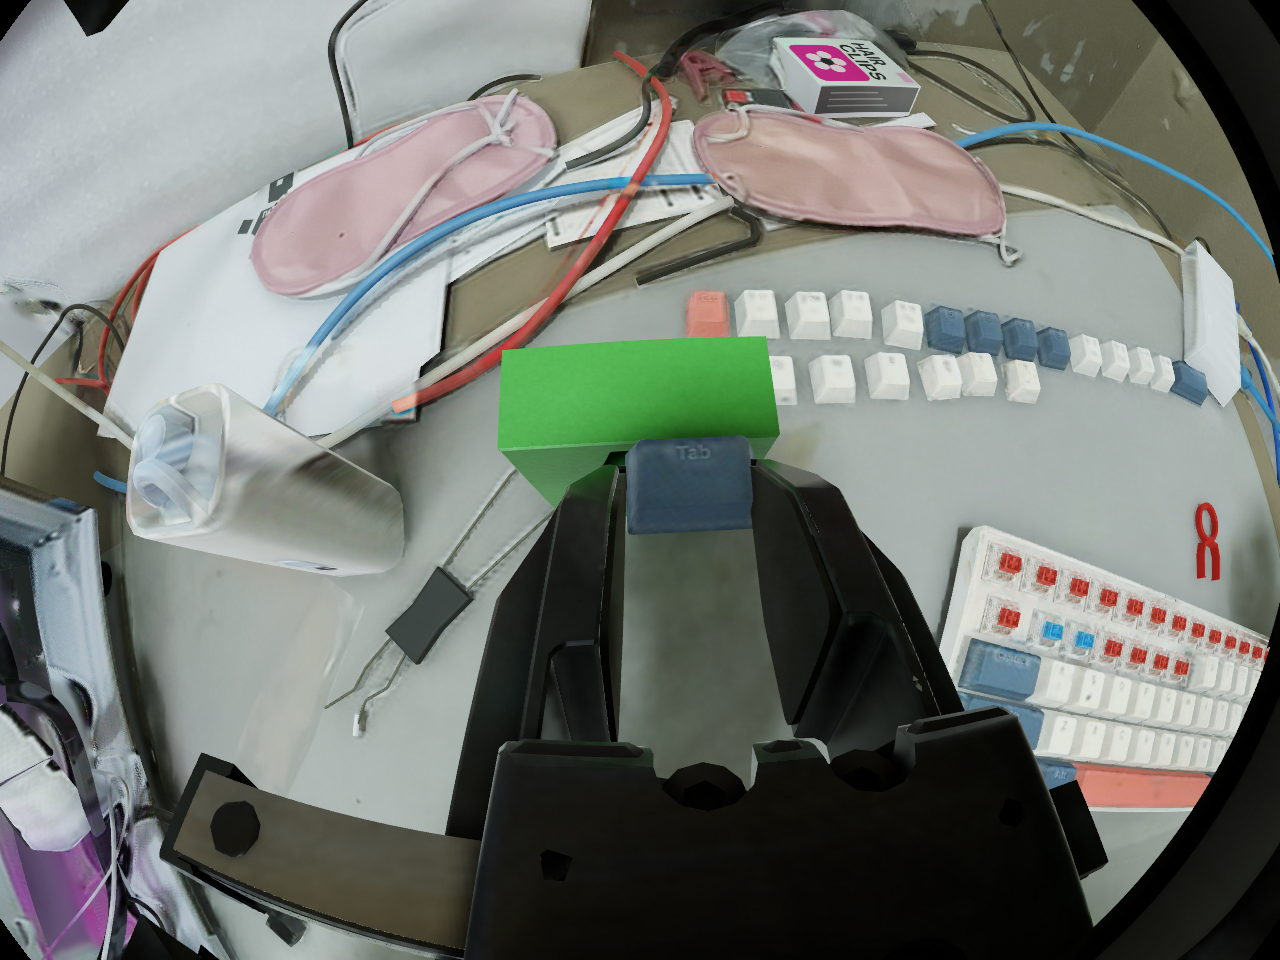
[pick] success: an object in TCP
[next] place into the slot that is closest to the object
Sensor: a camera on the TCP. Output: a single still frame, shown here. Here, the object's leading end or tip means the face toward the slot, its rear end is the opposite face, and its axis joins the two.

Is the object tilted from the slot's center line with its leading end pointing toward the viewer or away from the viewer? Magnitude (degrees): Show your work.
If it were straight, the object would be seen about 72° from end-on
It's seen about 68° from end-on
Its rear end leans 72 - 68 = 4° toward the viewer, so its leading end points away from the viewer
=> 4° away

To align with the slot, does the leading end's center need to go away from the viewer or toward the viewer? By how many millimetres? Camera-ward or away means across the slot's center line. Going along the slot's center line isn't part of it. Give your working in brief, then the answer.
Leading end at (690, 441), slot at (665, 456)
Gap along the axis ≈ 1.1 mm
Pushed straight in, it lands at (690, 436)
Its miss has a component of 18.6 px toward the viewer
Scale that way ≈ 1.37 px/mm
Offset = 18.6 / 1.37 = 13.6 mm
=> 13.6 mm away
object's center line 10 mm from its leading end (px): (694, 487)
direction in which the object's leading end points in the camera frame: [-0.04, -0.95, 0.31]
